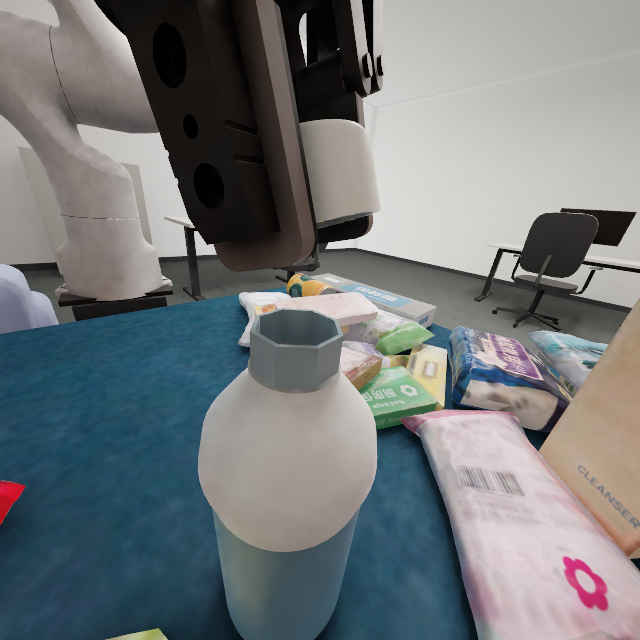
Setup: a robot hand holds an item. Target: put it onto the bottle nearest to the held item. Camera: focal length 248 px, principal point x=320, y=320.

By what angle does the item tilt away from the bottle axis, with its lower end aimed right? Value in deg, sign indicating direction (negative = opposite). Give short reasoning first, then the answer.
Lower end at x=313, y=227
10 mm back along its center line: x=304, y=187
If it were straight, that would be at x=317, y=185
The difference has a component of 12.1 px left
At about 3.9 px/mm, that's 12.1 / 3.9 = 3.1 mm
Its tail end leans asin(3.1 / 10) = 18° that way, so its lower end points right
So: 18
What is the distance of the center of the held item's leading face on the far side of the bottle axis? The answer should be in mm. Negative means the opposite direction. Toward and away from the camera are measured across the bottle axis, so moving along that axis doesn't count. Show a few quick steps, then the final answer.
Lower end at x=313, y=227, bottle at x=297, y=325
Gap along the axis ≈ 30.2 mm
Pushed straight on, it lands at x=306, y=327
Its miss has a component of 1.4 px to the near side
Scale that way ≈ 1.35 px/mm
Offset = 1.4 / 1.35 = 1.0 mm
So: -1.0
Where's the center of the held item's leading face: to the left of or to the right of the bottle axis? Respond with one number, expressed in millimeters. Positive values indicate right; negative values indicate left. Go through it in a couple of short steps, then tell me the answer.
Lower end at x=313, y=227, bottle at x=297, y=325
Gap along the axis ≈ 30.2 mm
Pushed straight on, it lands at x=306, y=327
Its miss has a component of 8.4 px right
Scale that way ≈ 3.11 px/mm
Offset = 8.4 / 3.11 = 2.7 mm
So: 2.7
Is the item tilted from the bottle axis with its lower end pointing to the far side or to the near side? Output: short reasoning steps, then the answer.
If it were straight, the item would be seen about 86° from end-on
It's seen about 93° from end-on
Its tail end leans 93 - 86 = 7° to the far side, so its lower end points to the near side
So: Near side
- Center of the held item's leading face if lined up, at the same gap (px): x=303, y=226
